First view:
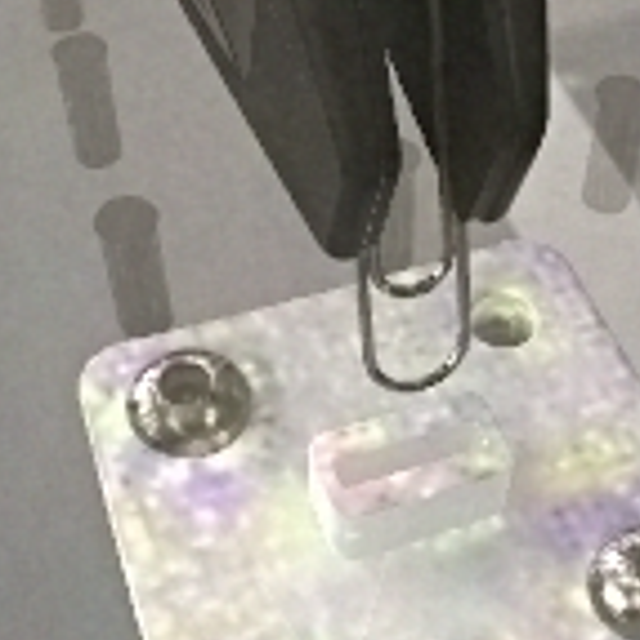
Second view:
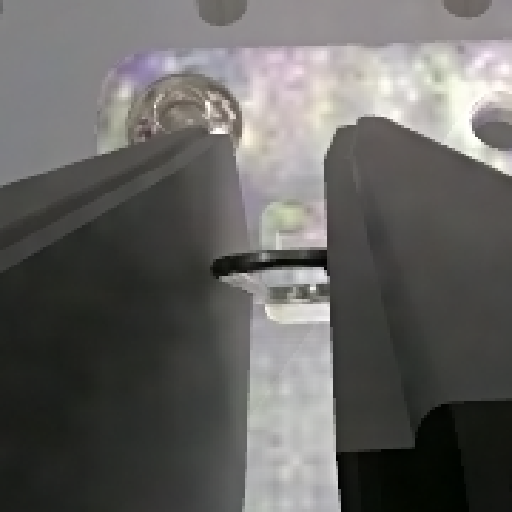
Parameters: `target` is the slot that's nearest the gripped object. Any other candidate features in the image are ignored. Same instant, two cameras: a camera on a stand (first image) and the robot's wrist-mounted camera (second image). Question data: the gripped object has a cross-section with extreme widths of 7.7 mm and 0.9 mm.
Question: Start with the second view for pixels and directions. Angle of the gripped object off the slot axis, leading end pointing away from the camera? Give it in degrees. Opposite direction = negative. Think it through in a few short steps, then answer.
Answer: Leading end at (316, 297)
30 mm back along its center line: (276, 267)
If it were straight, that would be at (292, 84)
The difference has a component of 169.0 px closer to the camera
At about 18.9 px/mm, that's 169.0 / 18.9 = 8.9 mm
Its top leans asin(8.9 / 30) = 17° that way, so its leading end points farther from the camera
Answer: 17
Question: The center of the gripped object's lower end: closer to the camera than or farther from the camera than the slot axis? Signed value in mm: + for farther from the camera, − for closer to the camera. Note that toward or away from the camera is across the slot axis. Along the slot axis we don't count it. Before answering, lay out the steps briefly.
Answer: The second view: leading end at (316, 297), slot at (347, 243)
The first view: leading end at (420, 389), slot at (410, 452)
Let g be the gap along the axis, d the offset away from the second view's camera, and s the offset to the right in the second view
s ≈ -2.5 mm
In the second view it looks -3.5 mm out along the axis: 0.38 g + 0.92 d + 0.03 s = -3.5
In the first view it looks 4.3 mm out along the axis: 0.52 g - 0.76 d - 0.38 s = 4.3
Solving: g = 0.6 mm, d = -4.0 mm
Answer: -4.0
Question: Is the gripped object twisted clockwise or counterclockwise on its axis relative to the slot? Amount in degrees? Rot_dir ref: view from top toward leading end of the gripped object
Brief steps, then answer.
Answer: Across its leading end, its midline runs from (315, 290) to (316, 303)
Matched to the slot, that would run from (316, 290) to (316, 304)
So it's rolled about 2° counterclockwise
Answer: 2° counterclockwise
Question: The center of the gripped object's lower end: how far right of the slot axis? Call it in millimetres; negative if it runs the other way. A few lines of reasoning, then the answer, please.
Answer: Leading end at (316, 297), slot at (347, 243)
Gap along the axis ≈ 0.7 mm
Pushed straight in, it lands at (316, 301)
Its miss has a component of 35.6 px left
Scale that way ≈ 14.41 px/mm
Offset = 35.6 / 14.41 = 2.5 mm
Answer: -2.5
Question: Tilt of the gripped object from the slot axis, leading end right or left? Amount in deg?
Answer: 3° right
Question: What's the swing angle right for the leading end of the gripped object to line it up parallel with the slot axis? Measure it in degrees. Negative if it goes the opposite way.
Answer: -3
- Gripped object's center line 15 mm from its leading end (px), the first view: (407, 200)
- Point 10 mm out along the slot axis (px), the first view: (415, 366)
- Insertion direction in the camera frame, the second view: [0.01, 0.55, 0.83]
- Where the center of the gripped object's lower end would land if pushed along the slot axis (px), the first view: (420, 395)
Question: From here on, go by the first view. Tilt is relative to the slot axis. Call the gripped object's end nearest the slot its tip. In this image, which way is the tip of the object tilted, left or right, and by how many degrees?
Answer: Right, 5 degrees
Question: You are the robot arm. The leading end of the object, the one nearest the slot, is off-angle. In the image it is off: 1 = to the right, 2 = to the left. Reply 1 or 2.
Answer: 1
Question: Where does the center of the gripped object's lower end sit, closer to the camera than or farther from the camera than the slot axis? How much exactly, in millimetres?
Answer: 4.7 mm farther
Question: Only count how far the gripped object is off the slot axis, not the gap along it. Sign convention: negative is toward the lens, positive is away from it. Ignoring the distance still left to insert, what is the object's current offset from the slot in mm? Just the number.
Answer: 4.7
